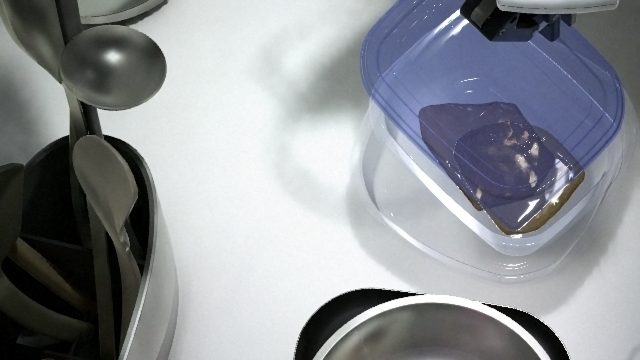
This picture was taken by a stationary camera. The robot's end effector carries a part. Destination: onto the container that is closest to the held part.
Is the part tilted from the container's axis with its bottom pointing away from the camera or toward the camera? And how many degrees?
Away, 1.7°

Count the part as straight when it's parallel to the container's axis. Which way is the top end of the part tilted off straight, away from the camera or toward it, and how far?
Toward the camera, 1.7 degrees

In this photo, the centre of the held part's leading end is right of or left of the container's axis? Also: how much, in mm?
Left, 3 mm

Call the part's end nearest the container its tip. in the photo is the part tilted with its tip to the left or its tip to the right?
right

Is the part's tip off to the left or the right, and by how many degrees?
The right, 3.9°

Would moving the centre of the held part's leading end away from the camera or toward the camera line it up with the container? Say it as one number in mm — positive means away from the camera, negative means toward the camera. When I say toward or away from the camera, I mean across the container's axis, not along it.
-24

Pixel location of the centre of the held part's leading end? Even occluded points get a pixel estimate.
(490, 82)

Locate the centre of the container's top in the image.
(495, 127)

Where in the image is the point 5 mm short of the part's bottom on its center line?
(489, 79)

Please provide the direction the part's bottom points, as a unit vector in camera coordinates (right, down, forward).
[0.15, 0.32, 0.94]

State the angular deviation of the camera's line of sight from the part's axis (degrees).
21.9°

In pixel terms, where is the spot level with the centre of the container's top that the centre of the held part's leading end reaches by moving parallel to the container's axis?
(490, 92)
